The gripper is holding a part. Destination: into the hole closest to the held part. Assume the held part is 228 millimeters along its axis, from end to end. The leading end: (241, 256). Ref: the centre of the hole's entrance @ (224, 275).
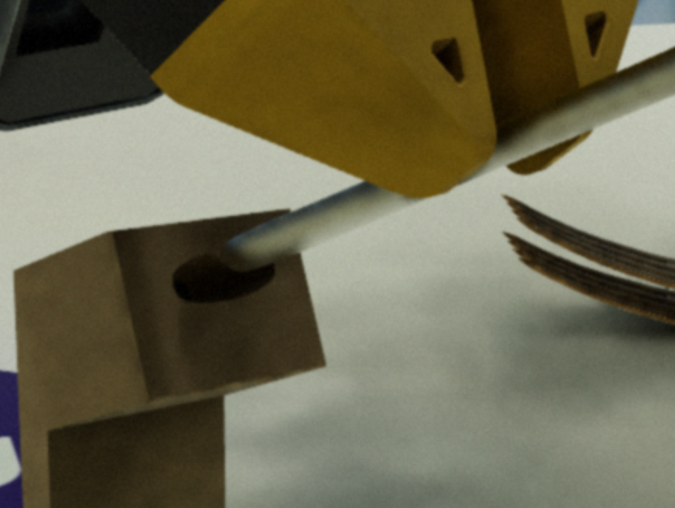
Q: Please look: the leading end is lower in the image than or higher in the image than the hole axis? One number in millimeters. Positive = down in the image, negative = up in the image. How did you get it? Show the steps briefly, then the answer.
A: Leading end at (241, 256), hole at (224, 275)
Gap along the axis ≈ 5.1 mm
Pushed straight in, it lands at (221, 263)
Its miss has a component of 12.2 px up in the image
Scale that way ≈ 6.65 px/mm
Offset = 12.2 / 6.65 = 1.8 mm
Final answer: -1.8
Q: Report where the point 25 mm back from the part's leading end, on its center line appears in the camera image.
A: (346, 210)
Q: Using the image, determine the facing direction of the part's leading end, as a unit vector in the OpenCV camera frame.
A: [-0.61, 0.27, 0.74]
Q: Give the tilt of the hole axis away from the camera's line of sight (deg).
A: 39°
